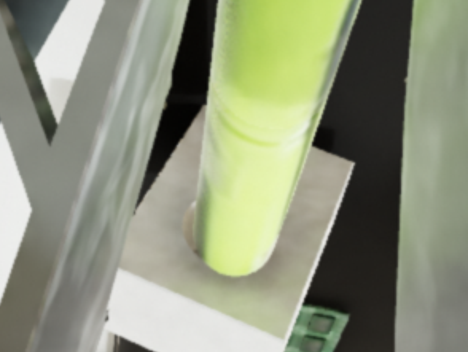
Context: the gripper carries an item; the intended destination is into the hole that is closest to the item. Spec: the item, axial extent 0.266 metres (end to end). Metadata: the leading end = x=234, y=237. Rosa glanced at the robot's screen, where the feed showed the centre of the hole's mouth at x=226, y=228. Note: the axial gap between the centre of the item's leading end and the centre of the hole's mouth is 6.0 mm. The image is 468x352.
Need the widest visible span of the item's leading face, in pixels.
80 px
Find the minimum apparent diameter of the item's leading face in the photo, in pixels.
76 px
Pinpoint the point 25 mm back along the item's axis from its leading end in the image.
x=245, y=193
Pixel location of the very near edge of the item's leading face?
x=226, y=276
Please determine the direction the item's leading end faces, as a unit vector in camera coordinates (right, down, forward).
[-0.10, 0.55, 0.83]
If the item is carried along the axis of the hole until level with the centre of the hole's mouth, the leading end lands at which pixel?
x=231, y=253
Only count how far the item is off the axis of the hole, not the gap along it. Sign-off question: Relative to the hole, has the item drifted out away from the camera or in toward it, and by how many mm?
In toward the camera, 6.5 mm
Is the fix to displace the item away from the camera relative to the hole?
Yes
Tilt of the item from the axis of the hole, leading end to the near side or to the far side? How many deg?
Far side, 15°
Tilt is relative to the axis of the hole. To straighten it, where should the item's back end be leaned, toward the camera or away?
It should be leaned away from the camera.
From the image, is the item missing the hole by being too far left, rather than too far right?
No
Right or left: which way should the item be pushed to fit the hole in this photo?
It should be pushed to the left.
